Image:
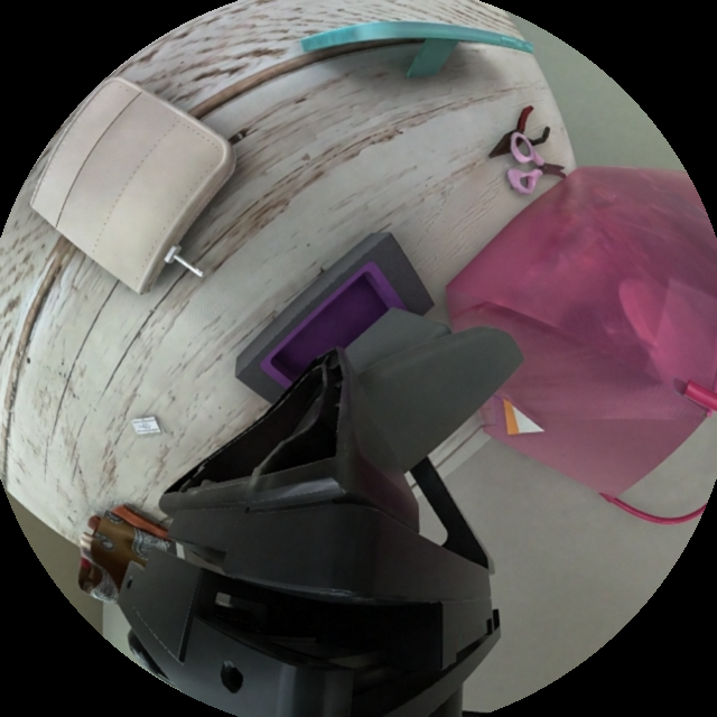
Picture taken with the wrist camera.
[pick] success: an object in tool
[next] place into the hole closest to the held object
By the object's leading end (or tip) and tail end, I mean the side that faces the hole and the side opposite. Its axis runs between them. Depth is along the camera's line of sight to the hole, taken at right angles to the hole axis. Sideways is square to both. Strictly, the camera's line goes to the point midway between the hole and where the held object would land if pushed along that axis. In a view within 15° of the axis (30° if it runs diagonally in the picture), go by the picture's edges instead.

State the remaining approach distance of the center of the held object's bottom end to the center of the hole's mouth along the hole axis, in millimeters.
6.7 mm
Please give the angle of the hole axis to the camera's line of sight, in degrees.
27.4°
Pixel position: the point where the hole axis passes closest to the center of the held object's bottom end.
(342, 342)
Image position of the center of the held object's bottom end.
(365, 366)
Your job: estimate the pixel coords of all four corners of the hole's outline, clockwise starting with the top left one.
(268, 362), (367, 269), (402, 318), (314, 400)
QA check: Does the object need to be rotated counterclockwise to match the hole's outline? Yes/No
Yes
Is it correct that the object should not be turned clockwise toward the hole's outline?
Yes
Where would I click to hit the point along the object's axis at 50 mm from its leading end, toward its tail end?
(404, 406)
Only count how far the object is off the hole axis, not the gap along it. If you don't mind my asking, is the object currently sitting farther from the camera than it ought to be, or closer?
farther
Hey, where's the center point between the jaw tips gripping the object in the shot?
(370, 403)
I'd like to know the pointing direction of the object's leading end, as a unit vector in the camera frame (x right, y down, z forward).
[-0.31, -0.32, 0.90]
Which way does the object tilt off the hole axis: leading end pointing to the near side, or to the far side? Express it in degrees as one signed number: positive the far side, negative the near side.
7.4
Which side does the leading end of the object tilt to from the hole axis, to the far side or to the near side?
far side
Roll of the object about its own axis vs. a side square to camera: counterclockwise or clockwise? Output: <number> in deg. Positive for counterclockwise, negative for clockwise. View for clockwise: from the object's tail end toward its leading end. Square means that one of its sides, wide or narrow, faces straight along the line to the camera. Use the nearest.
-2.7
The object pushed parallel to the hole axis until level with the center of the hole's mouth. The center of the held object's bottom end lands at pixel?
(360, 361)
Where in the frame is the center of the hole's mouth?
(338, 338)
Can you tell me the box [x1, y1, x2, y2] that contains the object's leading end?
[301, 305, 421, 421]
